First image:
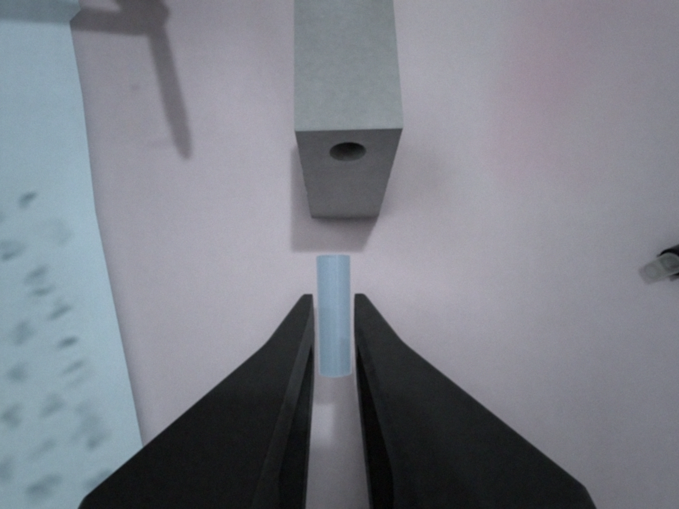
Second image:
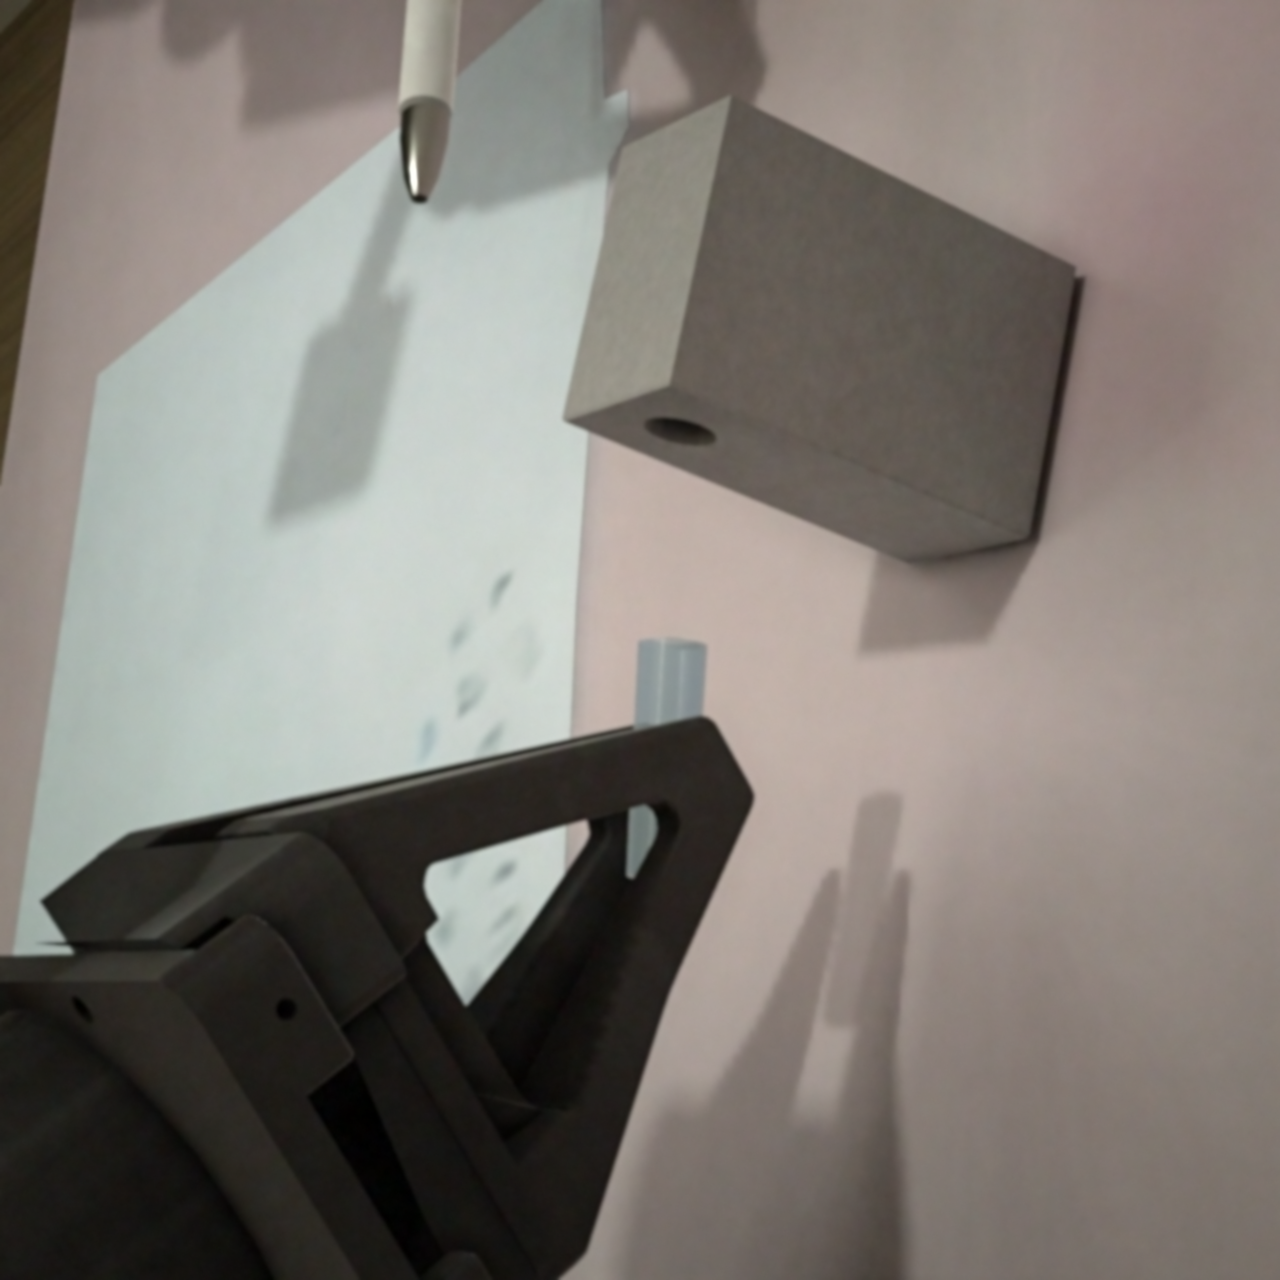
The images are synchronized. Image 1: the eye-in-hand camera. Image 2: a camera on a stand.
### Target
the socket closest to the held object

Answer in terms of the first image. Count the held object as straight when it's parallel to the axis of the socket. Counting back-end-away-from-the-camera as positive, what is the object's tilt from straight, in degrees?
10 degrees
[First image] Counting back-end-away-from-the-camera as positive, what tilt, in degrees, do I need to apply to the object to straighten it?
-10 degrees
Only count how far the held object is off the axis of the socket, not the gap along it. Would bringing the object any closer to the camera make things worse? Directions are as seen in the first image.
No
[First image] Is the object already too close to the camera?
No
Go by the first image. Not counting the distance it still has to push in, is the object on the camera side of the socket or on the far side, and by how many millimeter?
On the far side, 8.8 mm.
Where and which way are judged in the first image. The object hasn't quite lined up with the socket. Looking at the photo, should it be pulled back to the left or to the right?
It should be pulled back to the right.
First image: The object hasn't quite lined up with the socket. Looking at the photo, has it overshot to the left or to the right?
It has overshot to the left.
